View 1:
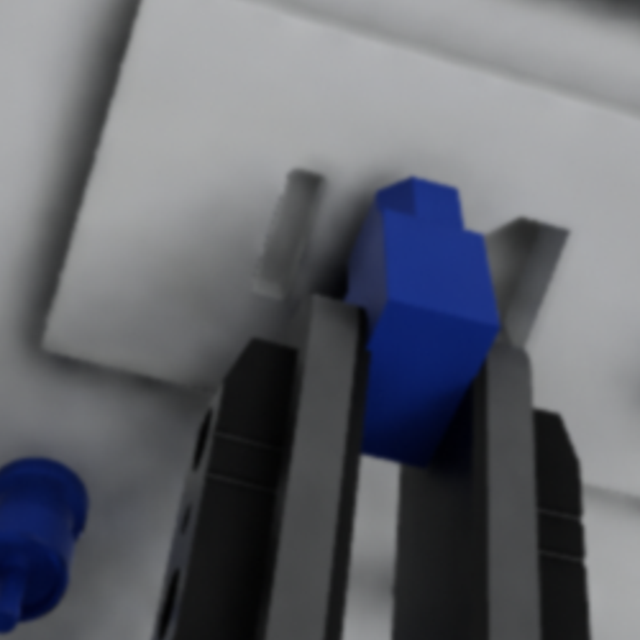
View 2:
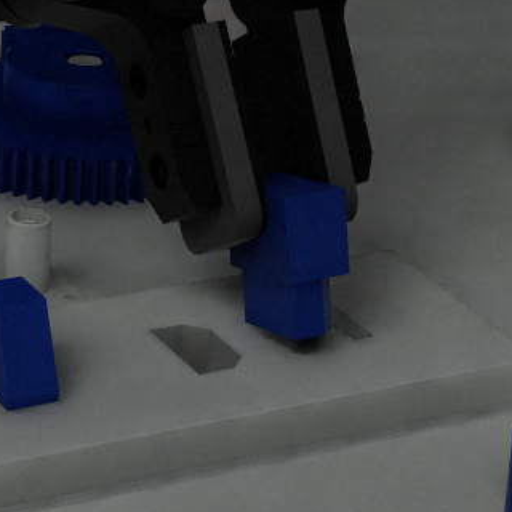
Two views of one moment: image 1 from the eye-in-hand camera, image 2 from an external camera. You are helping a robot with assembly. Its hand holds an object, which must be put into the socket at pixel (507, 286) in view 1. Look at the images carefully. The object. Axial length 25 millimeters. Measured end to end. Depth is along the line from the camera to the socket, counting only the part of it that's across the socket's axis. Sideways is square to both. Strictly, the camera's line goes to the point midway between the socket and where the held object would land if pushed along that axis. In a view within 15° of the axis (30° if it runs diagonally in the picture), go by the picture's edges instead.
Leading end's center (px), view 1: (397, 236)
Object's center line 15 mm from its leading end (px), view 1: (404, 319)
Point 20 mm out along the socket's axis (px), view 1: (544, 369)
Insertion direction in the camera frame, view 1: [-0.07, -0.24, 0.97]
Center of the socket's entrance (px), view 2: (200, 346)
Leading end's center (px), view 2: (292, 326)
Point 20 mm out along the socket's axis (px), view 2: (206, 241)
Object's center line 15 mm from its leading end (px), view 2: (287, 243)
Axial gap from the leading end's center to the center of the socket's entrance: 2.6 mm
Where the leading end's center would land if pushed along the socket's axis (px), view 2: (291, 340)
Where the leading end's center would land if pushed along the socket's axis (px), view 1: (395, 227)

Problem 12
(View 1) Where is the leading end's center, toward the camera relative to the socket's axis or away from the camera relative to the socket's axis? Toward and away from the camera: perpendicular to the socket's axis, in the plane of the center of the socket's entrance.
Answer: Toward

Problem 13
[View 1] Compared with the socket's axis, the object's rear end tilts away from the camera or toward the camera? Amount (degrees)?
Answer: 11 degrees away
